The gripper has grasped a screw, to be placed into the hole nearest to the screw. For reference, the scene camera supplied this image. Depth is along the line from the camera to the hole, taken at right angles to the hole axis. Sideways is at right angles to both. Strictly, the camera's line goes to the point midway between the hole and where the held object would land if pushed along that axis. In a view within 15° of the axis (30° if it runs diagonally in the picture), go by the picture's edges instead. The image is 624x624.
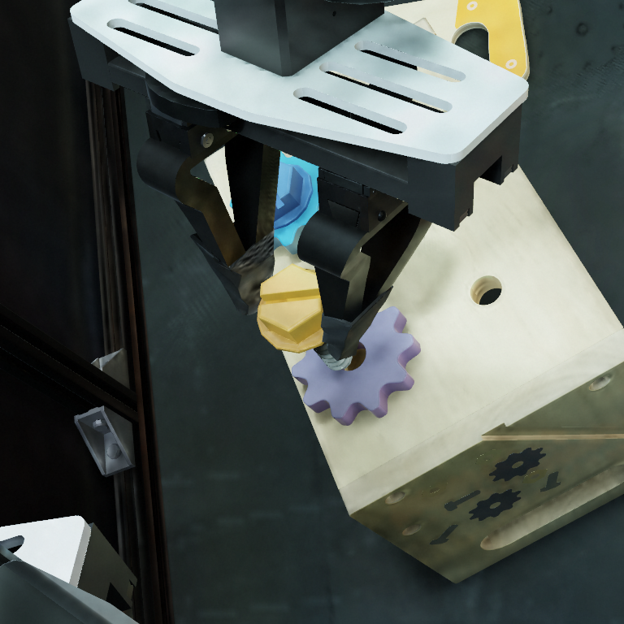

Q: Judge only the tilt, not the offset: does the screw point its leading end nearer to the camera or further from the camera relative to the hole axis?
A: Further
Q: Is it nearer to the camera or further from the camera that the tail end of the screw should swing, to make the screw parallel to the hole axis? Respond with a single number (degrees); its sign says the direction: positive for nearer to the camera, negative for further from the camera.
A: -6
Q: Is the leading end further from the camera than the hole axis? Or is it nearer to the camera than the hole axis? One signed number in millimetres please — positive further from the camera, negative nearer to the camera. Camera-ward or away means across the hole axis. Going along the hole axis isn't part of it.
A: 1.7
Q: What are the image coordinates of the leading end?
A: (339,358)
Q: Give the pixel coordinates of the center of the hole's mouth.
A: (350,355)
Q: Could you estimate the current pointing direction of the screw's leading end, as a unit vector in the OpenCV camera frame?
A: [0.32, 0.42, 0.85]
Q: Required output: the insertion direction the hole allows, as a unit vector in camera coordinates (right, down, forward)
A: [0.43, 0.42, 0.80]
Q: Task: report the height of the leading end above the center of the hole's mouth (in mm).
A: 2.0
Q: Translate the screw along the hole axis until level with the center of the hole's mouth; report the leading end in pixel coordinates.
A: (341,360)
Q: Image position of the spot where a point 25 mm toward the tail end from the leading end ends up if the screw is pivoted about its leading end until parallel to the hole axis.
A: (313,333)
